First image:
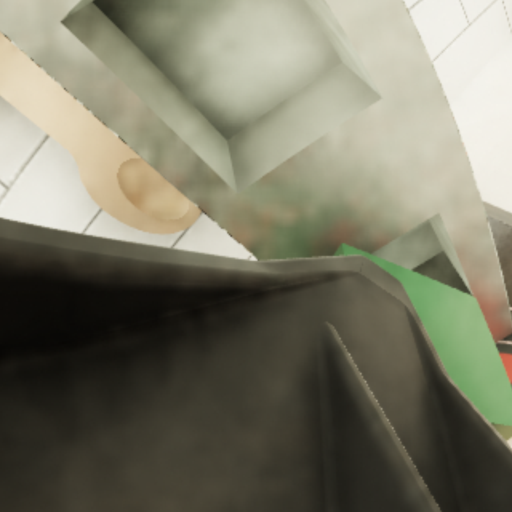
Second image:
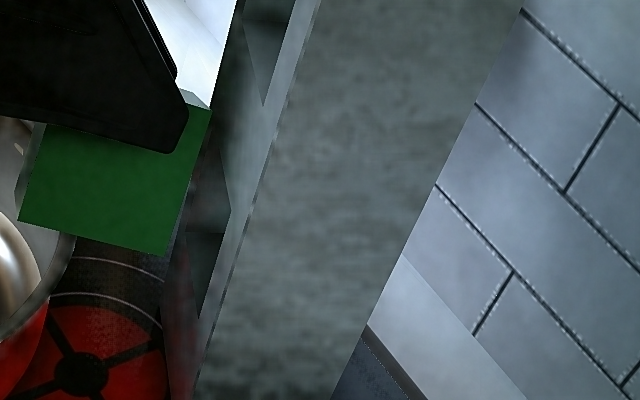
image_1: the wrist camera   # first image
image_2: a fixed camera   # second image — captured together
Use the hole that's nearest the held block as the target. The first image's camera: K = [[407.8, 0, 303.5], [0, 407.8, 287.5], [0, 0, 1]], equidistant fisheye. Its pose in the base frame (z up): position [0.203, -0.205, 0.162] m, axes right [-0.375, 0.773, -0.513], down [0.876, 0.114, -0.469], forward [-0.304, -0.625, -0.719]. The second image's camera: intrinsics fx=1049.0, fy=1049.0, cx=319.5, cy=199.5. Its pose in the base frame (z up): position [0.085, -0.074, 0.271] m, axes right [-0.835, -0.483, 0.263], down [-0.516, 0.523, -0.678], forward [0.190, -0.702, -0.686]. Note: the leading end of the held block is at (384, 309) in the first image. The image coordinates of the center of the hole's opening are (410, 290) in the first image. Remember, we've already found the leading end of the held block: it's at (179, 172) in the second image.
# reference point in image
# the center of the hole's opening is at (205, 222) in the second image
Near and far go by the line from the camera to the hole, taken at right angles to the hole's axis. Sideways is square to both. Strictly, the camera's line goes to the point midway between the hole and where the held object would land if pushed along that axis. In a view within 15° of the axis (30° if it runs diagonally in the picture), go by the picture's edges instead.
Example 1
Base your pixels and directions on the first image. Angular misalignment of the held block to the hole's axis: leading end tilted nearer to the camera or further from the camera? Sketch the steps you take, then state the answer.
Leading end at (384, 309)
10 mm back along its center line: (391, 341)
If it were straight, that would be at (399, 343)
The difference has a component of 3.6 px nearer to the camera
At about 2.08 px/mm, that's 3.6 / 2.08 = 1.7 mm
Its back end leans asin(1.7 / 10) = 10° that way, so its leading end points further from the camera
Answer: Further
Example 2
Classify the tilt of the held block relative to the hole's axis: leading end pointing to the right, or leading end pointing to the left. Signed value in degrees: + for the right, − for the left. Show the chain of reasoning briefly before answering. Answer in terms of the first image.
Leading end at (384, 309)
10 mm back along its center line: (391, 341)
If it were straight, that would be at (399, 343)
The difference has a component of 6.5 px to the left
At about 4.38 px/mm, that's 6.5 / 4.38 = 1.5 mm
Its back end leans asin(1.5 / 10) = 9° that way, so its leading end points to the right
Answer: 9
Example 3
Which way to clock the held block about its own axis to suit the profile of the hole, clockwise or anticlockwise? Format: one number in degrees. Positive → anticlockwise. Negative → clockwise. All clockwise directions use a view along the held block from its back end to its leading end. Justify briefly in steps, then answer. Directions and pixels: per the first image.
Across its leading end, its midline runs from (312, 285) to (443, 330)
Matched to the hole, that would run from (346, 257) to (412, 349)
So it's rolled about 32° anticlockwise
Answer: -32
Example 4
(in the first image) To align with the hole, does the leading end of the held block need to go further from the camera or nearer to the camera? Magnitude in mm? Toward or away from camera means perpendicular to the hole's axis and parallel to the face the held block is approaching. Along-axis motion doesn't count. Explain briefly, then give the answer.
The first image: leading end at (384, 309), hole at (410, 290)
The second image: leading end at (179, 172), hole at (205, 222)
Let g be the gap along the axis, d the offset away from the first image's camera, and s the offset to the right in the first image
s ≈ -8.4 mm
In the first image it looks 1.0 mm out along the axis: 0.83 g + 0.55 d + 0.02 s = 1.0
In the second image it looks -12.8 mm across the axis (down is positive): 0.59 d + 0.8 s = -12.8
Solving: g = 8.2 mm, d = -10.3 mm
Answer: Further, 10.3 mm
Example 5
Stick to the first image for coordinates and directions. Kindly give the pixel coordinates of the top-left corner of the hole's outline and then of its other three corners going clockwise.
(325, 281), (438, 212), (474, 297), (389, 346)
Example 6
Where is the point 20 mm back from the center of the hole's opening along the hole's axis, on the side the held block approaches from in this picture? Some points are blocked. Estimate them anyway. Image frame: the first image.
(441, 350)
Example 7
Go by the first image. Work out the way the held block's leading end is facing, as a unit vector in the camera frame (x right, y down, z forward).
[-0.03, -0.69, 0.73]
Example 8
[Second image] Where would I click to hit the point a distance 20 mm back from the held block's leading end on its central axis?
(104, 151)
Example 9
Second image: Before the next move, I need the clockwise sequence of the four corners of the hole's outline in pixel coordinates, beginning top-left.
(213, 121), (231, 211), (198, 320), (184, 232)
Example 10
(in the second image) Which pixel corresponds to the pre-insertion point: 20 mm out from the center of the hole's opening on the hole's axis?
(130, 220)
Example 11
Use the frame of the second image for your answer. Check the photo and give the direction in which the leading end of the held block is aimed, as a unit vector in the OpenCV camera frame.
[0.90, 0.26, 0.36]
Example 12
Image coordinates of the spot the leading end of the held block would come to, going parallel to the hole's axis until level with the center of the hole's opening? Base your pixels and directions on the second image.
(210, 173)
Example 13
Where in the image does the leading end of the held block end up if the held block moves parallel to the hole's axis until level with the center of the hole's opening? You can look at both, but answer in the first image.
(372, 285)
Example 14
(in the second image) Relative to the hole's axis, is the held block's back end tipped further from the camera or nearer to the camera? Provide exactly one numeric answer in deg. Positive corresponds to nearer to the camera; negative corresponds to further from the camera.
3
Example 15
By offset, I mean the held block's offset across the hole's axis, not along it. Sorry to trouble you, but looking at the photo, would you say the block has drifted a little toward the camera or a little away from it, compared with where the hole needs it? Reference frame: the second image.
toward
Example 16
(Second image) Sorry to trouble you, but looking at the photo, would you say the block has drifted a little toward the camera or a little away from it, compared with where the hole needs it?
toward
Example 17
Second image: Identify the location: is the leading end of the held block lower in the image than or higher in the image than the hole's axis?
Higher
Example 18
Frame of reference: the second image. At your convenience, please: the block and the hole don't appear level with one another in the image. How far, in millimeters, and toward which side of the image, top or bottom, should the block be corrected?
Toward the bottom, 12.9 mm
